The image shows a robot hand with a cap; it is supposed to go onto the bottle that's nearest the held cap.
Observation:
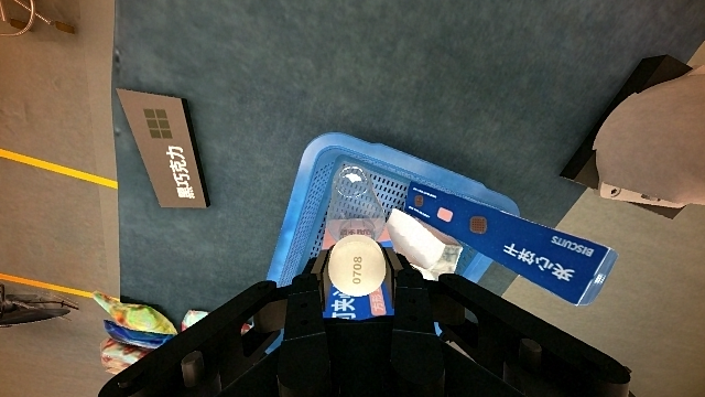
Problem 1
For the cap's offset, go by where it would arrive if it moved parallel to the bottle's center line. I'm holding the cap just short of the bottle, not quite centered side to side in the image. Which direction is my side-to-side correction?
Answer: Rightward.

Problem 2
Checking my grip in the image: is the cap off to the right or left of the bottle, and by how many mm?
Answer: Left, 2 mm

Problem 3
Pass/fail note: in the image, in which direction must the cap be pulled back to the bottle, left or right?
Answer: Right

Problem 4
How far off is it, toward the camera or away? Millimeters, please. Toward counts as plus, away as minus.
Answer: +10 mm

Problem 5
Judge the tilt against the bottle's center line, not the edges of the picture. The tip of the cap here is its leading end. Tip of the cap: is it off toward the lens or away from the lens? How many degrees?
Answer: Away from the lens, 12.6°
